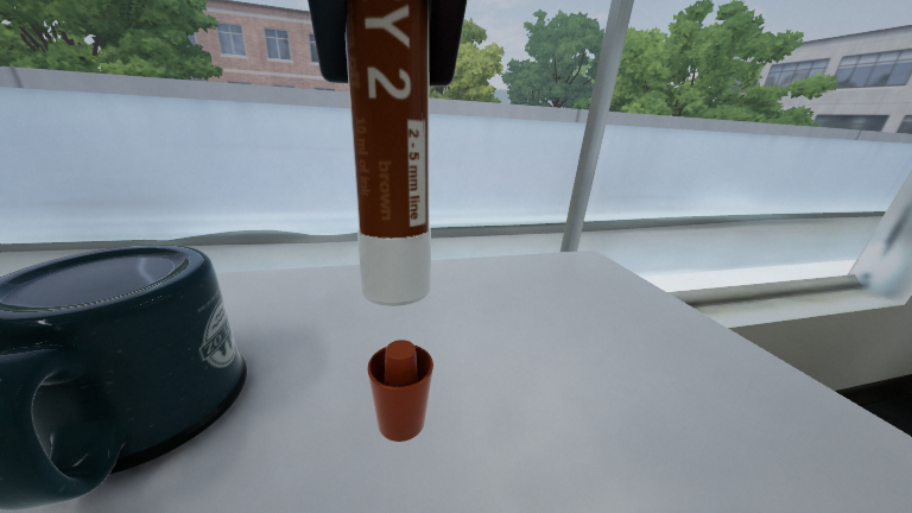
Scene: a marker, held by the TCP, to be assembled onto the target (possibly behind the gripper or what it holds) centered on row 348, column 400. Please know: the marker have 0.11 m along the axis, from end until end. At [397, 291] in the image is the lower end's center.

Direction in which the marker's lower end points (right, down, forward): [-0.02, 0.95, 0.32]
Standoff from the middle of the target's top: 18 mm
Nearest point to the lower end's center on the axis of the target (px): [399, 291]
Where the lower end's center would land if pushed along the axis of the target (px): [398, 348]

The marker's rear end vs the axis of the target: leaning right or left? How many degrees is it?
1 deg left

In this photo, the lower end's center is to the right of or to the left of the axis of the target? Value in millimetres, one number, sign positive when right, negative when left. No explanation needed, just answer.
-1

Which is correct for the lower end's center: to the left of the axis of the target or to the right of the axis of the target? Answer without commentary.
Left

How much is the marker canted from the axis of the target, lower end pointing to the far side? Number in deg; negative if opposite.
-5
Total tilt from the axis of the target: 5 deg
